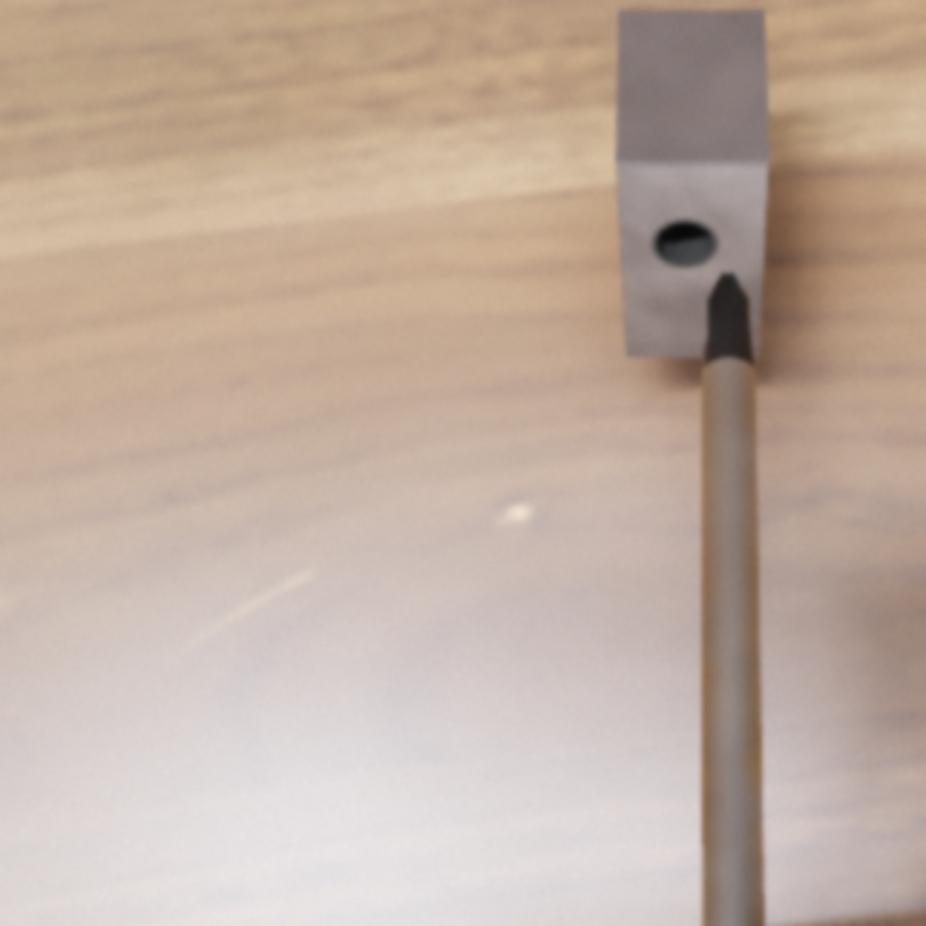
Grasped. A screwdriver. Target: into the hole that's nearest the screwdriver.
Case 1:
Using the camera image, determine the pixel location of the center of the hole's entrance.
(684, 244)

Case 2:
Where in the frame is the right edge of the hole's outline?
(713, 243)

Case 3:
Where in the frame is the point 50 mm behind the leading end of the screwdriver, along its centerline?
(729, 659)

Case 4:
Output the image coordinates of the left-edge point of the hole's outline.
(655, 244)

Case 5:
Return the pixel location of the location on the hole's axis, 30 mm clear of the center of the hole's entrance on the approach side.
(685, 455)

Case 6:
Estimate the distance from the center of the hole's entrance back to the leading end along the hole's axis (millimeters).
5.2 mm

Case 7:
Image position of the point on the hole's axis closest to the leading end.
(684, 279)

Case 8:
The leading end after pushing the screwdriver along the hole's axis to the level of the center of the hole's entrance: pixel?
(727, 241)

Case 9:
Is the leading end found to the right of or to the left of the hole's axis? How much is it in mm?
Right, 4.9 mm

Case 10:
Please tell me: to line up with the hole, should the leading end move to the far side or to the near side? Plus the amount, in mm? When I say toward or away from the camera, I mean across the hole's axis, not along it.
Far side, 0.4 mm

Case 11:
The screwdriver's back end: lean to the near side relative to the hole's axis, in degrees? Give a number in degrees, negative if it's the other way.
-1

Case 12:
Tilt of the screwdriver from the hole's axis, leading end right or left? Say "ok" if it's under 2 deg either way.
ok
